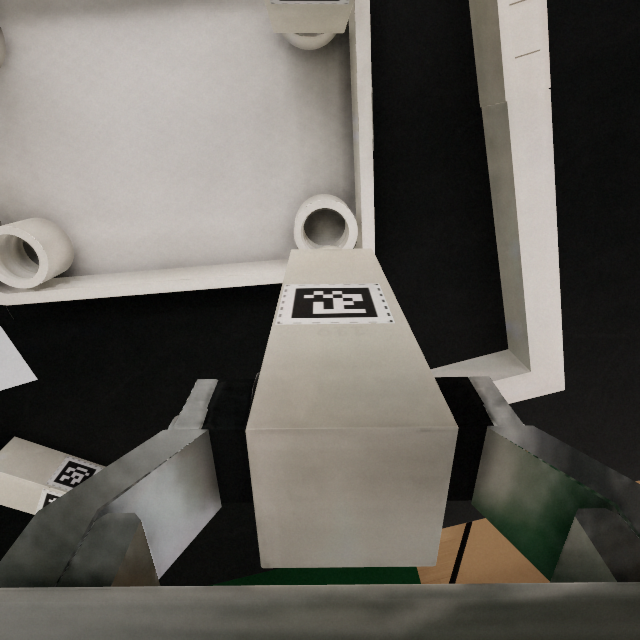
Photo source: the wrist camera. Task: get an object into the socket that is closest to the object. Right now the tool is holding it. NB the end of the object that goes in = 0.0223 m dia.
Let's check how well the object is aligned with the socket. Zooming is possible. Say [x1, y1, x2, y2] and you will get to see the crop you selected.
[200, 140, 420, 360]
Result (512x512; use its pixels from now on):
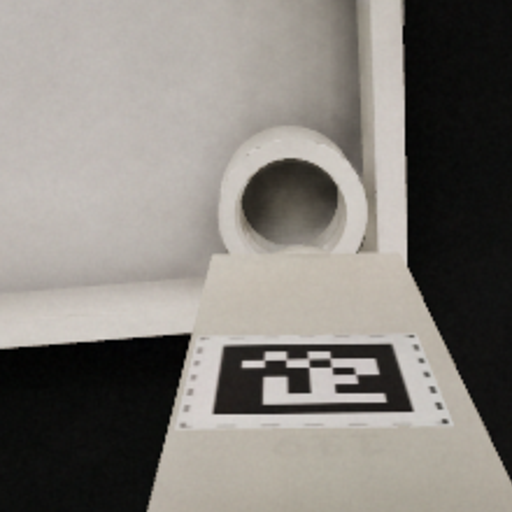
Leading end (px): [302, 296]
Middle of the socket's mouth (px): [290, 215]
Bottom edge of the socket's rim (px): [290, 270]
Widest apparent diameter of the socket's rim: 112 px
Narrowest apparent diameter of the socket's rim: 109 px
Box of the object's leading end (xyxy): [249, 244, 355, 346]
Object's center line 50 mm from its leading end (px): [311, 401]
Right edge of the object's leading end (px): [355, 296]
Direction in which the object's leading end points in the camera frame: [0.00, -0.41, 0.91]
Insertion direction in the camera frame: [-0.03, -0.40, 0.92]
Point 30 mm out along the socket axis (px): [297, 247]
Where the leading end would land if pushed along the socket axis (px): [294, 255]
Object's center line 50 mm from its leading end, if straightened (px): [320, 395]

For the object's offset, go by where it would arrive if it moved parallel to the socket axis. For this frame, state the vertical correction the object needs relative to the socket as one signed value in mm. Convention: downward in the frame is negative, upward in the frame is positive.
+9 mm

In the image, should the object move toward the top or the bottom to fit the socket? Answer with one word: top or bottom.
top

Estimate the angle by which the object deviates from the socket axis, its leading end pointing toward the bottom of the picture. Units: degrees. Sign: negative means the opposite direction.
-1

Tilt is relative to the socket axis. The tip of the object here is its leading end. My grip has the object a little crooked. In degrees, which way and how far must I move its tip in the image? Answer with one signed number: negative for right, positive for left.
2°

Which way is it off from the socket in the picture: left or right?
Right

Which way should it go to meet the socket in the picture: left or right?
Left
